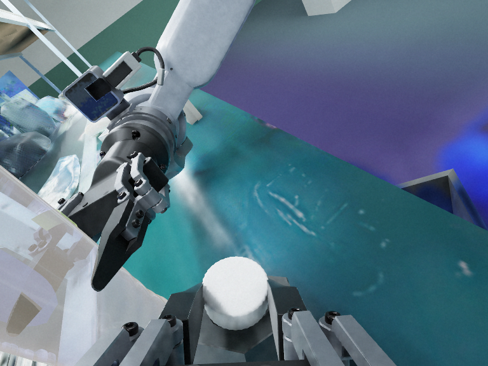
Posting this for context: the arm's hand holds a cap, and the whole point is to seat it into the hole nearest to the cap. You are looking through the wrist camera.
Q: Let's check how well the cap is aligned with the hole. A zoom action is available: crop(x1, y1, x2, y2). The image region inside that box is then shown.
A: crop(140, 226, 280, 366)
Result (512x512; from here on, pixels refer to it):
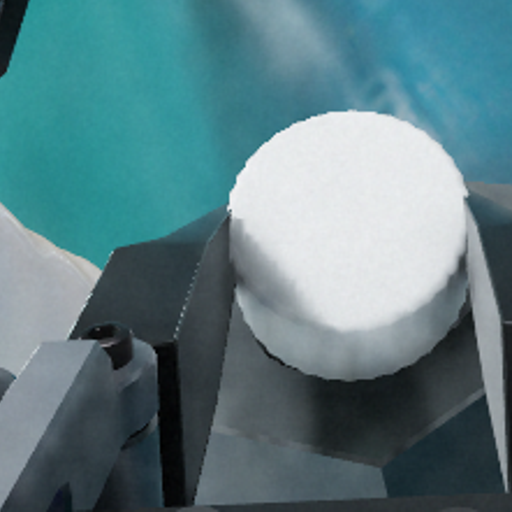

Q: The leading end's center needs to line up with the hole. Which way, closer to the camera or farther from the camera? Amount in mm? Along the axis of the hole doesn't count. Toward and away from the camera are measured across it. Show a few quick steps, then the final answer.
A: Leading end at x=352, y=263, hole at x=365, y=289
Gap along the axis ≈ 10.4 mm
Pushed straight in, it lands at x=366, y=320
Its miss has a component of 30.1 px closer to the camera
Scale that way ≈ 3.85 px/mm
Offset = 30.1 / 3.85 = 7.8 mm
So: 7.8 mm farther

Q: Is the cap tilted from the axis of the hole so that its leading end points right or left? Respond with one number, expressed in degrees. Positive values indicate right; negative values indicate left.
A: -5

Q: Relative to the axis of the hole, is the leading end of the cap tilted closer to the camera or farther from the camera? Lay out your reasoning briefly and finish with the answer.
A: If it were straight, the cap would be seen about 56° from end-on
It's seen about 30° from end-on
Its tail end leans 56 - 30 = 26° closer to the camera, so its leading end points farther from the camera
So: Farther
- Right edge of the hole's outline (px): x=478, y=255
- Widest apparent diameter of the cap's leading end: 237 px
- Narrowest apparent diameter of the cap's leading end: 218 px
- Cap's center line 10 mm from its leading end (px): x=349, y=228
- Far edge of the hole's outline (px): x=349, y=225
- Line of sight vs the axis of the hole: 55°
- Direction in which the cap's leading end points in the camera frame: [0.03, 0.77, 0.64]
